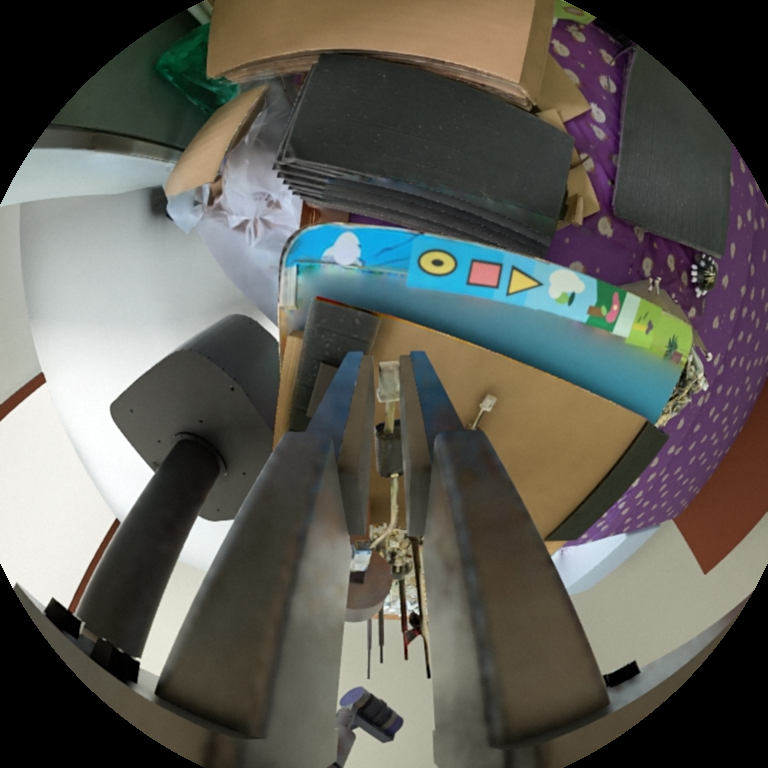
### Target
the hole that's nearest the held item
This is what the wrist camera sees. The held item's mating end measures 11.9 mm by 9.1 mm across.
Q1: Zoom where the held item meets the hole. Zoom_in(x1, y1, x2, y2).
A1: zoom_in(300, 510, 400, 610)
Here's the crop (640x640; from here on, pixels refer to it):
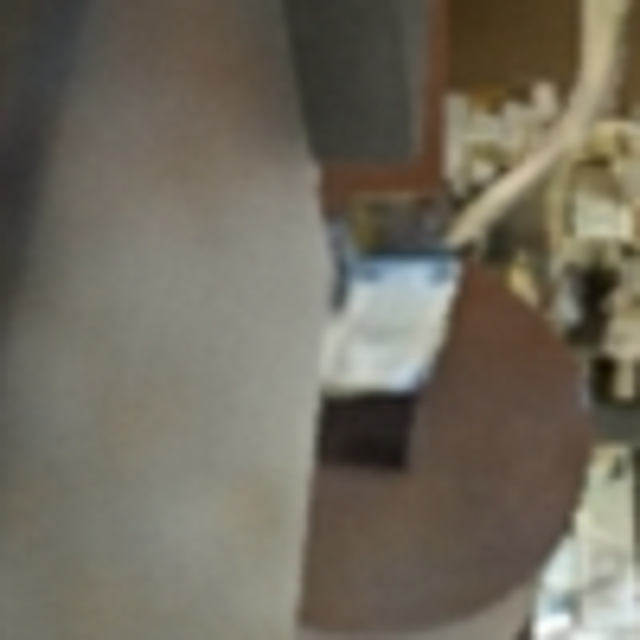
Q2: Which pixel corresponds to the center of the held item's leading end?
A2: [363, 354]
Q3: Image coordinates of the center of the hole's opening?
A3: [355, 423]
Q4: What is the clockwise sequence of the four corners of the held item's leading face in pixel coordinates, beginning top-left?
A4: [299, 322], [411, 310], [428, 386], [314, 399]
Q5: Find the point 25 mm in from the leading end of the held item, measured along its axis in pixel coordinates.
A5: [387, 246]
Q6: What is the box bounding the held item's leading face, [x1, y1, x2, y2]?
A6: [299, 310, 428, 399]
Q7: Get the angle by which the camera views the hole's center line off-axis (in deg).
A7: 23
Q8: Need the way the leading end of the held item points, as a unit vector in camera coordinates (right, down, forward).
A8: [-0.16, 0.86, 0.49]
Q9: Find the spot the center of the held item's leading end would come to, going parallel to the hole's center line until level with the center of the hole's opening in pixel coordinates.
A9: [346, 448]
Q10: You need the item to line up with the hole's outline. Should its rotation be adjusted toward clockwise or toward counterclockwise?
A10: It should be adjusted toward clockwise.
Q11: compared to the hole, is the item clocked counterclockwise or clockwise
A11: counterclockwise
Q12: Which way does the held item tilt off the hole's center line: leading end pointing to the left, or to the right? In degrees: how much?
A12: 1° left
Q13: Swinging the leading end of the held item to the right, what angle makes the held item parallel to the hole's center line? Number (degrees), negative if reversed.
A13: 1
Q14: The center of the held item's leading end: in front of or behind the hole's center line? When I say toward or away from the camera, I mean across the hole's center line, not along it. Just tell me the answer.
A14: in front
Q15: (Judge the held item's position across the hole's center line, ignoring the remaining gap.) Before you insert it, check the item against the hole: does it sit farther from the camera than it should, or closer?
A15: Closer
